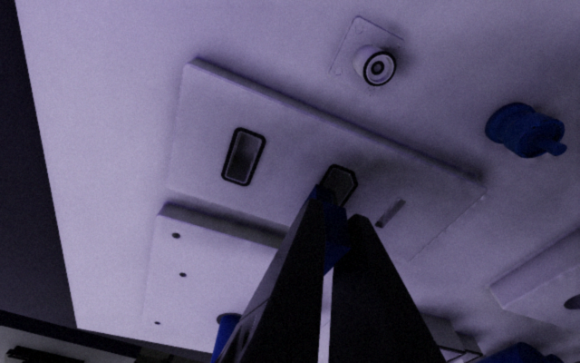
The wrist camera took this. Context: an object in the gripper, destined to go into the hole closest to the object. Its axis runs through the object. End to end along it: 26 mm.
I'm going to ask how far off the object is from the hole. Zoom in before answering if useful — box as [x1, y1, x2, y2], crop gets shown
[240, 120, 370, 250]
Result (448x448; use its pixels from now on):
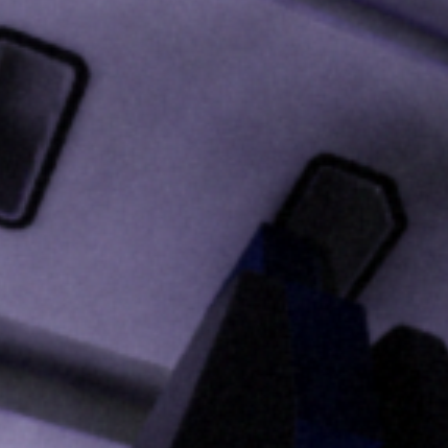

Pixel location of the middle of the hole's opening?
(324, 248)

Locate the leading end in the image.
(262, 281)

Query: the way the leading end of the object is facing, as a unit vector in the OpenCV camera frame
[0.06, -0.66, 0.75]

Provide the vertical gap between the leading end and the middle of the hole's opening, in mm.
1 mm

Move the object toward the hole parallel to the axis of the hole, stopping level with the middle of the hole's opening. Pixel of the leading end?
(262, 274)

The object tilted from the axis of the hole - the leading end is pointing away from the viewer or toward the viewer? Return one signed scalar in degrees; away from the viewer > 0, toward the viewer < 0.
-6

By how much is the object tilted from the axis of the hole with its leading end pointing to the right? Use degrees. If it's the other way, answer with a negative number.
+3

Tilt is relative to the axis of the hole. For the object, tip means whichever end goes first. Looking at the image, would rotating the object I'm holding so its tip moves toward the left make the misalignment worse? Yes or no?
No

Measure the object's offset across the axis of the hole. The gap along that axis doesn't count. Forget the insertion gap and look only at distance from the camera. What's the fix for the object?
Move it toward the camera.

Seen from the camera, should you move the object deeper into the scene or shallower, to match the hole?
Shallower

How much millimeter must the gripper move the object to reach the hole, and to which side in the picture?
7 mm to the right

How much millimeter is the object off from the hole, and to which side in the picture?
7 mm to the left
